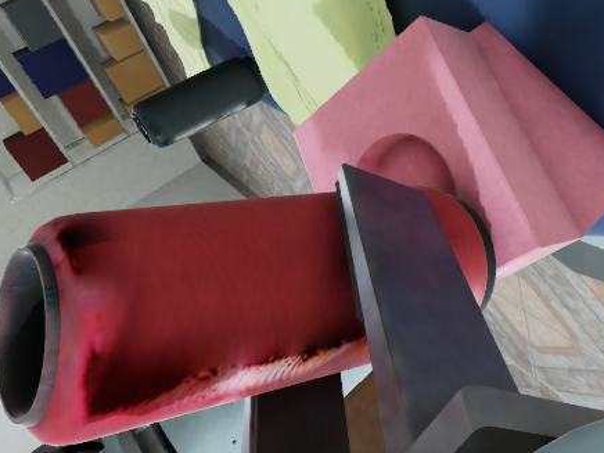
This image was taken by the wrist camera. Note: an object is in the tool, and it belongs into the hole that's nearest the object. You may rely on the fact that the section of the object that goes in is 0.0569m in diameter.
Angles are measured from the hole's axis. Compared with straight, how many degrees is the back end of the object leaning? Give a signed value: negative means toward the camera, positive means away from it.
+2°
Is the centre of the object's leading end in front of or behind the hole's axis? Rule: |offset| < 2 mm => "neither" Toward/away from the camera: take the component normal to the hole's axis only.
in front
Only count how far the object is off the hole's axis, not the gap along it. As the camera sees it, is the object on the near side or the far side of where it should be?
the near side
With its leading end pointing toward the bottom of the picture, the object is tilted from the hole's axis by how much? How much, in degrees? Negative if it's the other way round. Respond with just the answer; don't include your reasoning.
1
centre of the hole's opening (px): (398, 201)
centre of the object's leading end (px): (438, 259)
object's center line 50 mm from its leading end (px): (344, 275)
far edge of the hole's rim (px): (349, 210)
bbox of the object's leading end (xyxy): [388, 192, 496, 329]
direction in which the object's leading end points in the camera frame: [0.66, 0.09, 0.75]
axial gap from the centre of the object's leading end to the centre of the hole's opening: 2.5 mm
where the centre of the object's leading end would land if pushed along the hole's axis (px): (442, 258)
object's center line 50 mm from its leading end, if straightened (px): (347, 279)
